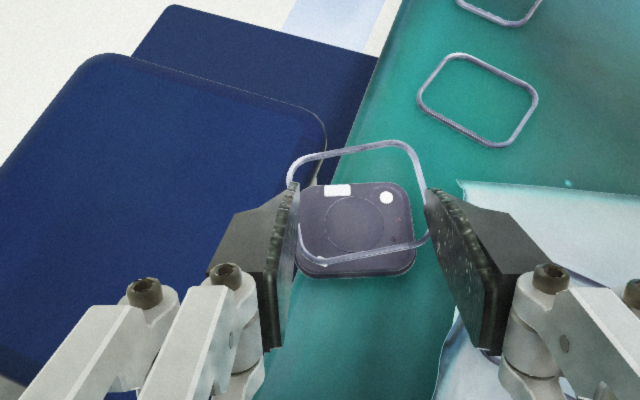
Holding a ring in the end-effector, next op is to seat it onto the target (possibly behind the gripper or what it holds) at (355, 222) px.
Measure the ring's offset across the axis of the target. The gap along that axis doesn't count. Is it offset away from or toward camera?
Away

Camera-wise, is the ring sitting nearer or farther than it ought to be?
farther

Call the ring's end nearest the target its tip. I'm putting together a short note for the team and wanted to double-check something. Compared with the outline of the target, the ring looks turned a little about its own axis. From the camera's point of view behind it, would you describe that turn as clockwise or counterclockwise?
Counterclockwise

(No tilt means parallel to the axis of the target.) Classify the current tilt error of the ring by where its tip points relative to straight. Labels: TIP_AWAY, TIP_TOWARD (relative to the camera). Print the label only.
TIP_AWAY
